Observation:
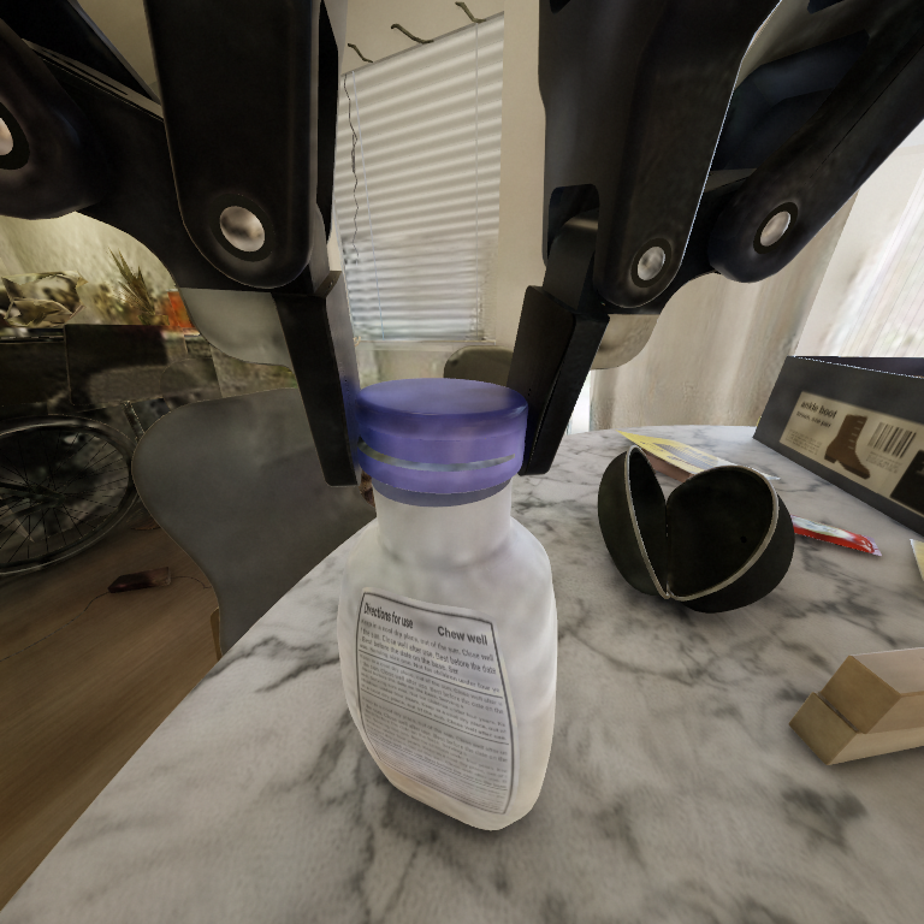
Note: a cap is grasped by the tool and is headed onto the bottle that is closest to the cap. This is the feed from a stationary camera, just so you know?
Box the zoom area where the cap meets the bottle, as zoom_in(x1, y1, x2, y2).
zoom_in(320, 310, 570, 560)
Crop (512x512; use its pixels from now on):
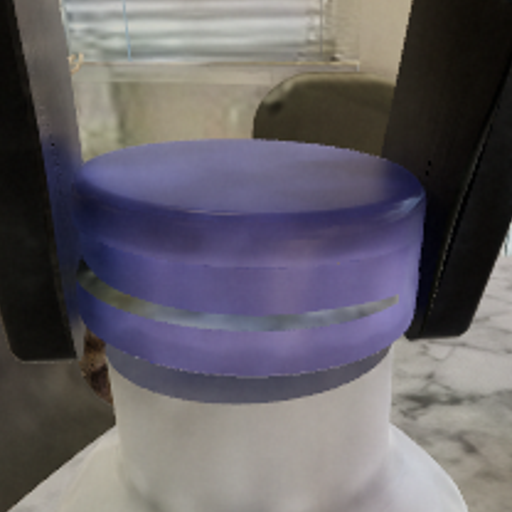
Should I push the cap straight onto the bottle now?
Not yet. Swing the cap's top 3° to the left, pivoting on its lower end. Then push it straight on.
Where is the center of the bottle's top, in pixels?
(249, 327)
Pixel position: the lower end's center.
(247, 294)
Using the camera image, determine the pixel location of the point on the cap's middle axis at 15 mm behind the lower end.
(249, 168)
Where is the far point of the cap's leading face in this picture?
(245, 241)
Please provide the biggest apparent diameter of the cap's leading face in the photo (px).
335 px
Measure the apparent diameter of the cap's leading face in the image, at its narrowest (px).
137 px
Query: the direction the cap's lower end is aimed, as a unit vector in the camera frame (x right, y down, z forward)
[-0.04, 0.91, 0.42]
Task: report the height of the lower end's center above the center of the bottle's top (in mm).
4.4 mm
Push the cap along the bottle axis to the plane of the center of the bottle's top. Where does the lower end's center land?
(249, 326)
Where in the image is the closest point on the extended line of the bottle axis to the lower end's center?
(247, 294)
